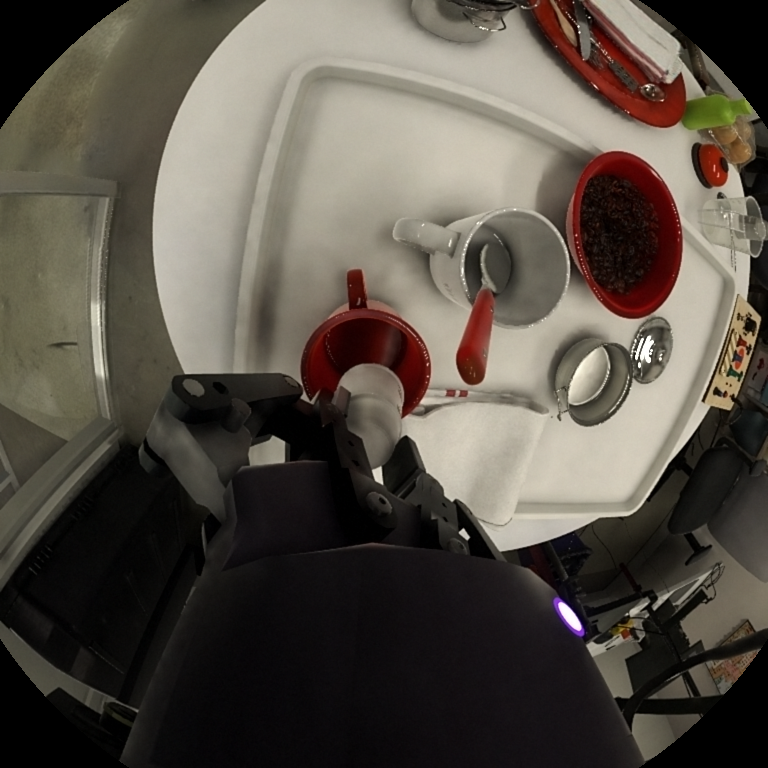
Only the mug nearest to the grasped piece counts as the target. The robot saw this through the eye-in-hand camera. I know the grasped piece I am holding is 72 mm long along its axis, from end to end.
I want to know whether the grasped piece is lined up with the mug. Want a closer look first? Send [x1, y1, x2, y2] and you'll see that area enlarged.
[290, 280, 500, 490]
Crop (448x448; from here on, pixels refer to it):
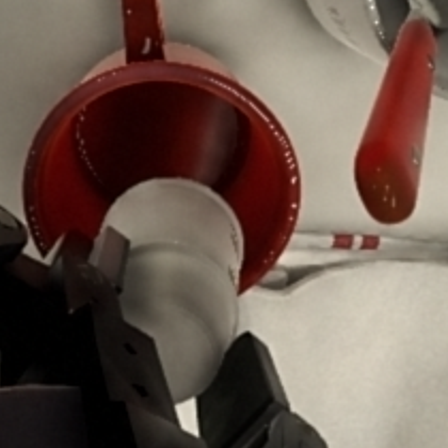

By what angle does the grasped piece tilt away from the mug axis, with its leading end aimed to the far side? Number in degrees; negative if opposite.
5

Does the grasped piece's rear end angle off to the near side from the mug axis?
Yes

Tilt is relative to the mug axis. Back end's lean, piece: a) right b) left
b

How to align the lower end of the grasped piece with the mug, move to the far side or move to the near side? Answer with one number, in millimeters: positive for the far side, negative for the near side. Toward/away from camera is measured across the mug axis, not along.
-10.8

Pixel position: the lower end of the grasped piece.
(171, 246)

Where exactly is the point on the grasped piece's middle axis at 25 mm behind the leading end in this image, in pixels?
(167, 277)

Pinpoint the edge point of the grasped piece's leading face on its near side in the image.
(170, 176)

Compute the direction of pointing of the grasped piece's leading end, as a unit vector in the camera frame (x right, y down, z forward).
[0.00, -0.32, 0.95]

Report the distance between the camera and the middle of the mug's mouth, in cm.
22.0 cm

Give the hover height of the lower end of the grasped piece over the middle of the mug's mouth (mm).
10.3

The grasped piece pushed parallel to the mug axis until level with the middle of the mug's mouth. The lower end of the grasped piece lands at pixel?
(170, 232)

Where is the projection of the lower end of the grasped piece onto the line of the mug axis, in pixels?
(162, 215)
